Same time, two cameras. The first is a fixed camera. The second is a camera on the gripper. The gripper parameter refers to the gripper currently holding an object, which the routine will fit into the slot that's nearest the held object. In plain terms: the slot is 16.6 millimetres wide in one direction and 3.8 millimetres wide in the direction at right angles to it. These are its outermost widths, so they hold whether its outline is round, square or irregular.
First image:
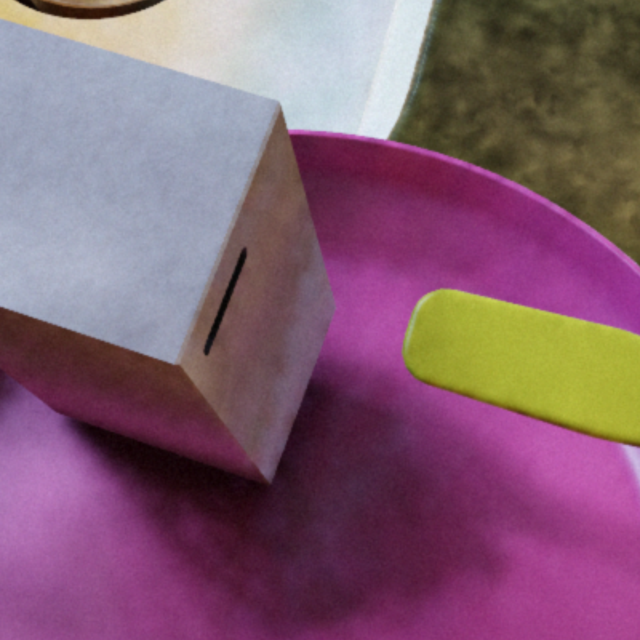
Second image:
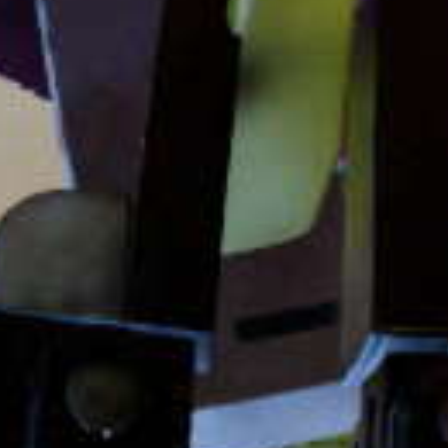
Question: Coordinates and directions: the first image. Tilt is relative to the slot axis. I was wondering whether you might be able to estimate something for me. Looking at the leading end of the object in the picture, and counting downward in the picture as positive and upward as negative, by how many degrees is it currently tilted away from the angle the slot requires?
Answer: +2°
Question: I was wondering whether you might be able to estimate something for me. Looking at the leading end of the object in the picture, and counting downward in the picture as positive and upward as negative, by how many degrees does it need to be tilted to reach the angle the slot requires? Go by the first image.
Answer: -2°
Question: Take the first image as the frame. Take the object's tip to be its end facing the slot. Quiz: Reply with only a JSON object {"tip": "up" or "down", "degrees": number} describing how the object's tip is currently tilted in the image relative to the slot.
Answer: {"tip": "down", "degrees": 2}
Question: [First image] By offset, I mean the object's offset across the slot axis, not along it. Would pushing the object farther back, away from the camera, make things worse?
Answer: Yes
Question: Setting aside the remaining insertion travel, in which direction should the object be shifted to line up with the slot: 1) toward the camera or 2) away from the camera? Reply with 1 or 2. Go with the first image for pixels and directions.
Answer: 1
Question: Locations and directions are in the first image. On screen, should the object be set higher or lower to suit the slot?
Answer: lower
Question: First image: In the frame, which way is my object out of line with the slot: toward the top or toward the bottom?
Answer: top
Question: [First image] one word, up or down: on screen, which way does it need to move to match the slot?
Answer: down
